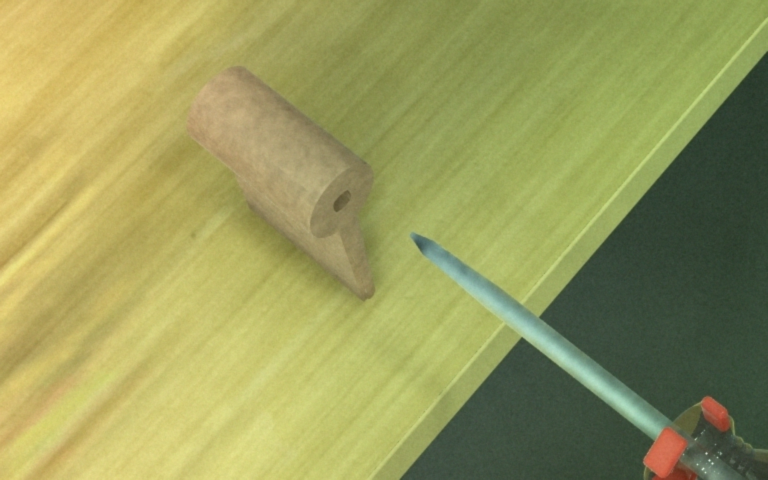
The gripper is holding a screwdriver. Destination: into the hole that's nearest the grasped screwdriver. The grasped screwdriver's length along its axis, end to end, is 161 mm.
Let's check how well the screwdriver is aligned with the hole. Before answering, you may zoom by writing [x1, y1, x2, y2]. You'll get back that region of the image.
[280, 100, 520, 340]
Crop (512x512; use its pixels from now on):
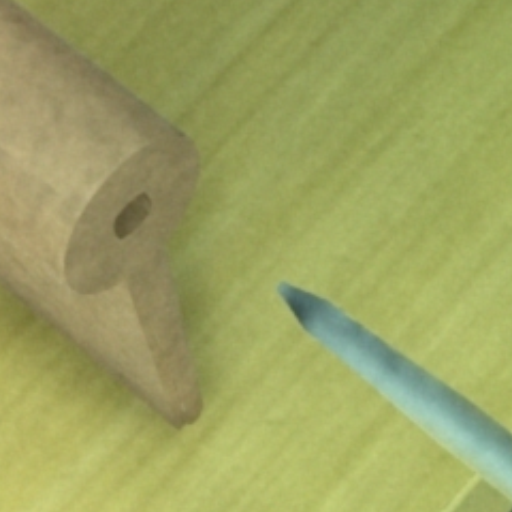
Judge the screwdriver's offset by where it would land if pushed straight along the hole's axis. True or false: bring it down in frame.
True
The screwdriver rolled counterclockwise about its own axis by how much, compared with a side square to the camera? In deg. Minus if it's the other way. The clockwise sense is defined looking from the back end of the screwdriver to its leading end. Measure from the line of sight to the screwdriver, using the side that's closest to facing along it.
4
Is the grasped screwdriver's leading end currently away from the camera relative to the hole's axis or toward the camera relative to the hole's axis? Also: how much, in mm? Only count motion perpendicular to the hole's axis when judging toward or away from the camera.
Away, 1.2 mm
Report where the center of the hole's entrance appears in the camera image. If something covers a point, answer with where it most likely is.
(132, 215)
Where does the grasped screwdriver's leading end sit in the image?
(281, 286)
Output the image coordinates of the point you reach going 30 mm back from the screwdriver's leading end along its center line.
(482, 444)
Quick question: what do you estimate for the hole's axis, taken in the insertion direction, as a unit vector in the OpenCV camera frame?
[-0.71, -0.56, 0.43]
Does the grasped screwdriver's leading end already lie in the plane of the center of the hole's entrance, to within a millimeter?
No
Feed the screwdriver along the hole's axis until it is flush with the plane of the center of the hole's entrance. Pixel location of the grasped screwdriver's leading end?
(159, 189)
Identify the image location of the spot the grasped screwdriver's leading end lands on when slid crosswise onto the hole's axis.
(253, 312)
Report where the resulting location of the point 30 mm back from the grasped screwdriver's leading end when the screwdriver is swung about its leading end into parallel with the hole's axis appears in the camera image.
(481, 444)
